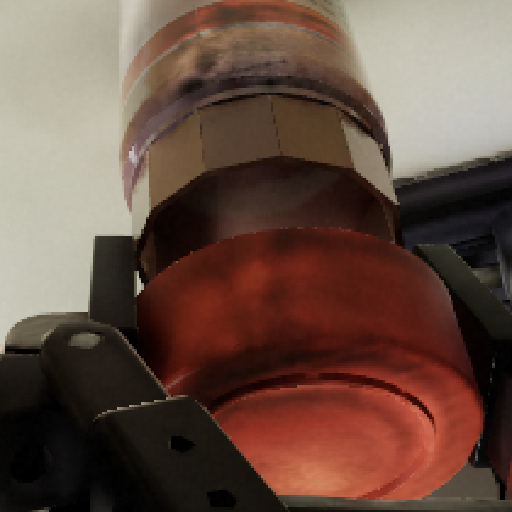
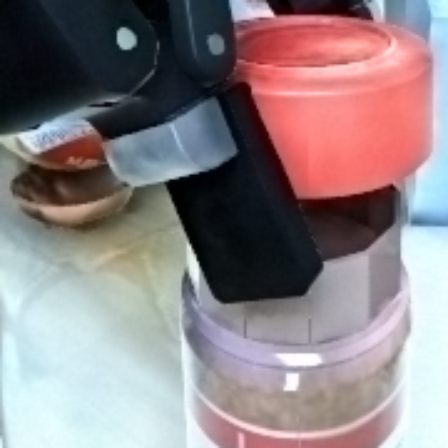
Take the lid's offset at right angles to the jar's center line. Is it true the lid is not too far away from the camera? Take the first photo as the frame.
No
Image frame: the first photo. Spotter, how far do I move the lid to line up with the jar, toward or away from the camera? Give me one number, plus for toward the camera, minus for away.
+2.4 mm
